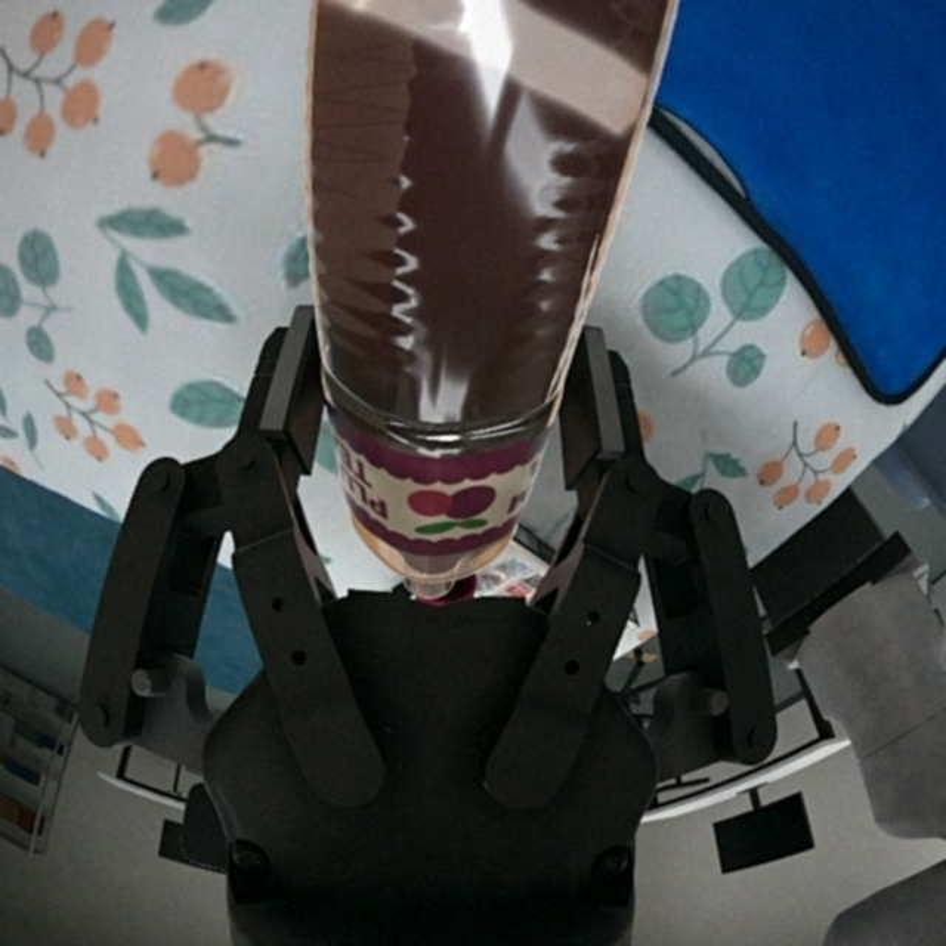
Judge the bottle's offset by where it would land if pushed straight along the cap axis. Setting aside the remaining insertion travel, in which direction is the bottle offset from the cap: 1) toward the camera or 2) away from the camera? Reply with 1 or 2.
1

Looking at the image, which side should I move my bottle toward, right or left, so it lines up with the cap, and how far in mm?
Right, 8.8 mm

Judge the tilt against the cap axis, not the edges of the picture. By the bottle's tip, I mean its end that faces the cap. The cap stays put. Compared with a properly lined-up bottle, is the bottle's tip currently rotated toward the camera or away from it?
The tip is rotated 12° away from the camera.

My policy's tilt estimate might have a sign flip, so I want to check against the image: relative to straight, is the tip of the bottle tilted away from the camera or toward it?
The tip is tilted away from the camera.

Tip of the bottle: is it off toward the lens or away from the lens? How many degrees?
Away from the lens, 12°
